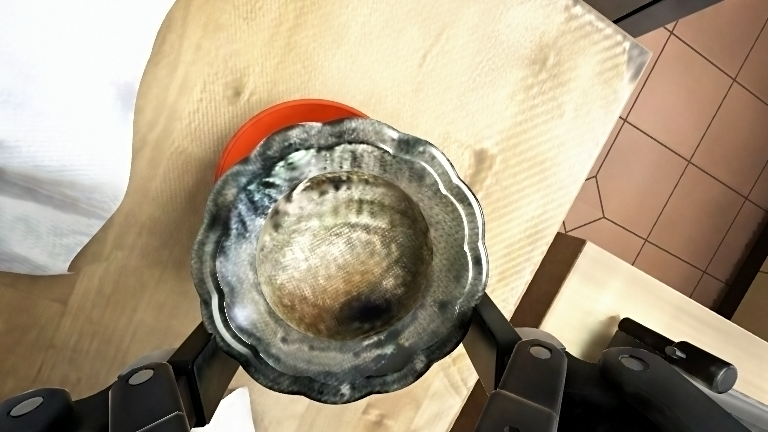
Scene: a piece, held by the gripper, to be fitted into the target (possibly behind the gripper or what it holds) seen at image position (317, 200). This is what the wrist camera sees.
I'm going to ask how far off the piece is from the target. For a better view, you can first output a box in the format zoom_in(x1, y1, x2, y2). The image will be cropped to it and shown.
zoom_in(130, 0, 550, 420)
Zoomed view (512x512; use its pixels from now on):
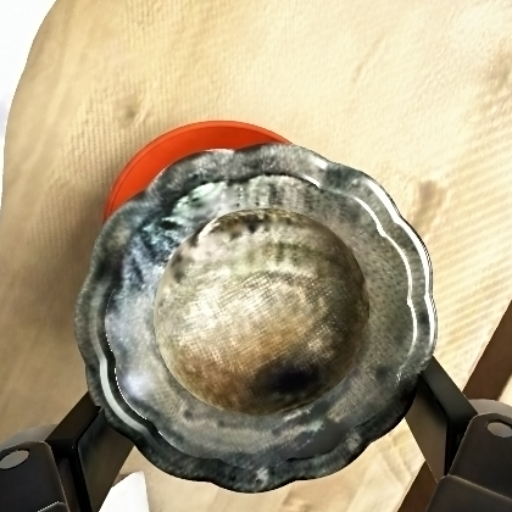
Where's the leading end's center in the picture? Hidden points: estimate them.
(264, 300)
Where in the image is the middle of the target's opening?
(228, 244)
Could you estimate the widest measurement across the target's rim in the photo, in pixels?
232 px
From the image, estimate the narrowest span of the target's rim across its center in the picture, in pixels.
224 px
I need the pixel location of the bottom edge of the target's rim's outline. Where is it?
(232, 352)
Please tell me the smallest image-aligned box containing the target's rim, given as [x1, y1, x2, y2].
[108, 126, 339, 351]
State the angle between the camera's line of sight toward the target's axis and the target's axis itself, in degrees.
7 degrees
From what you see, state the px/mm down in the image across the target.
3.2
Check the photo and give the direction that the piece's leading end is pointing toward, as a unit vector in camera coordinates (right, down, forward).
[-0.14, -0.14, 0.98]
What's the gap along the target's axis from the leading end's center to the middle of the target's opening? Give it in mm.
Hard to tell from nearly end-on: roughly 0 to 10 mm. A side view would help.
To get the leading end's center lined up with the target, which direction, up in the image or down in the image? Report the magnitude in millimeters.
Up, 18 mm
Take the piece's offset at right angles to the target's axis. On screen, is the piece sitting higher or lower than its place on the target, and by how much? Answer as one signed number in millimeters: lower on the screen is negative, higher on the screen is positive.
-18 mm
